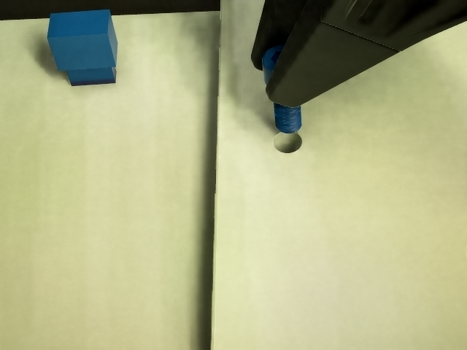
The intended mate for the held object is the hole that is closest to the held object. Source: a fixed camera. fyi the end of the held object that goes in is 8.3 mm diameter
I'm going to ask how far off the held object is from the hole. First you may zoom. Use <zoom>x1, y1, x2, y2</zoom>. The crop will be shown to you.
<zoom>240, 90, 340, 190</zoom>
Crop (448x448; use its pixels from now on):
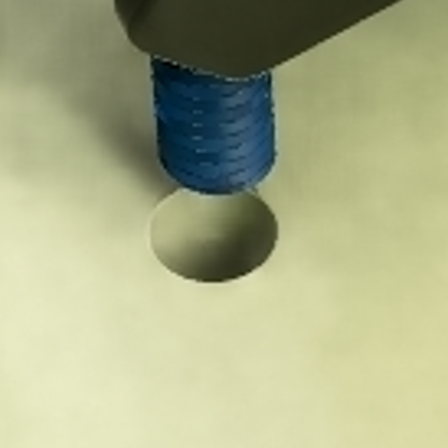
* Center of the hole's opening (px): x=212, y=231
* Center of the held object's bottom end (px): x=217, y=156
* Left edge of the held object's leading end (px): x=158, y=159
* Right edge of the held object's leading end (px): x=276, y=153
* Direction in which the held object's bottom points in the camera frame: [0.10, 0.65, 0.75]
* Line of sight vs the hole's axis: 38.7 degrees
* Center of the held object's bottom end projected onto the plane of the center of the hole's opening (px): x=218, y=187
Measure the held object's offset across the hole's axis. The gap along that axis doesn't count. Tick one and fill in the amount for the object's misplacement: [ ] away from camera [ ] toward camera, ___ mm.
Away from camera, 4.0 mm
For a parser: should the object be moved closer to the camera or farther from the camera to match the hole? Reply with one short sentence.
It should be moved closer to the camera.
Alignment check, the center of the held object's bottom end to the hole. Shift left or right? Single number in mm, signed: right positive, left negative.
-0.5
